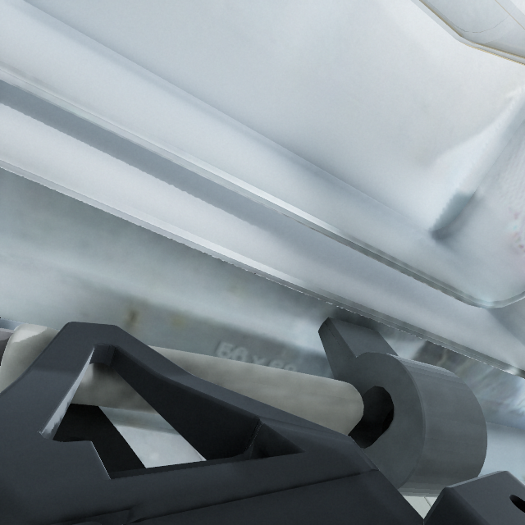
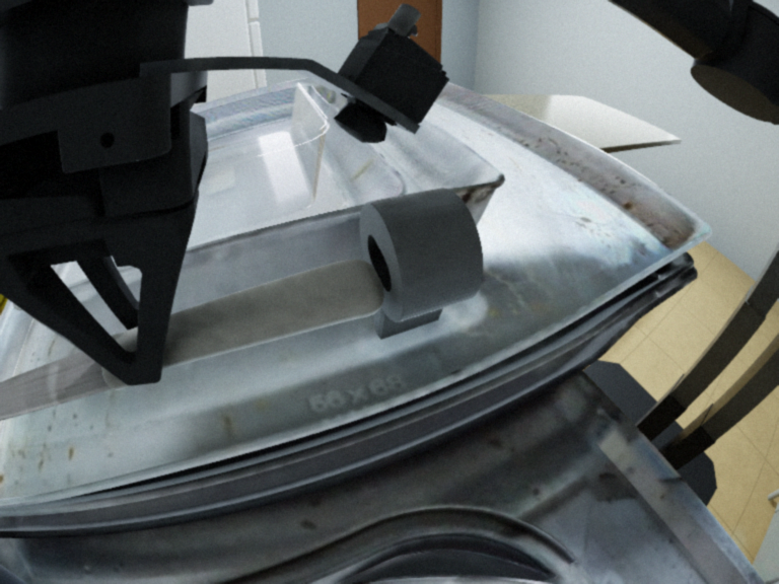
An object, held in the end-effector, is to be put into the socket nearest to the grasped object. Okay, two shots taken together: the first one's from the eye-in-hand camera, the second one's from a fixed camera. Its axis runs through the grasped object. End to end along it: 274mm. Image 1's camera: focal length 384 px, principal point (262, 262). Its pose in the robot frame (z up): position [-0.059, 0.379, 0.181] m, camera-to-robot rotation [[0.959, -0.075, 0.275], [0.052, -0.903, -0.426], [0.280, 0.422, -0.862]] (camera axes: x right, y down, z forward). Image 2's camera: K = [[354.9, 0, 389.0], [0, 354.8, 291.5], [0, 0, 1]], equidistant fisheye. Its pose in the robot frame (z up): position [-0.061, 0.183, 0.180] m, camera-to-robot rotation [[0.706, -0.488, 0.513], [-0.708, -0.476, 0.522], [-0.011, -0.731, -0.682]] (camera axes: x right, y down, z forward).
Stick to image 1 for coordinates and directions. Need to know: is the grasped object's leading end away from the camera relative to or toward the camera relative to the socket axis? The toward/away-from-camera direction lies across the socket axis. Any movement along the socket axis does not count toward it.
away
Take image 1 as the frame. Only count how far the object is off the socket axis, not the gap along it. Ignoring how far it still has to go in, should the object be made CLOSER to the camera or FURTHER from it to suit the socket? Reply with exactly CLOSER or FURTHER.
CLOSER
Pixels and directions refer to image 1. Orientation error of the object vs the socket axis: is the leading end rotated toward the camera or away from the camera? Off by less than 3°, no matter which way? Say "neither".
neither
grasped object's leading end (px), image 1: (351, 415)
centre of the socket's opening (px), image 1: (368, 417)
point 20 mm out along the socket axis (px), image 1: (326, 411)
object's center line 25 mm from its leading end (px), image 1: (298, 406)
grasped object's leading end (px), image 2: (378, 281)
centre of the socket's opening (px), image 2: (378, 263)
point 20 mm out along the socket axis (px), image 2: (330, 275)
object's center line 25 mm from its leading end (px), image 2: (318, 299)
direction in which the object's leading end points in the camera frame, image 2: [0.92, -0.28, 0.26]
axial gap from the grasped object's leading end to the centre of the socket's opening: 2.0 mm
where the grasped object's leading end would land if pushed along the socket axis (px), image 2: (383, 280)
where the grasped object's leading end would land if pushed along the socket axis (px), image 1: (355, 415)
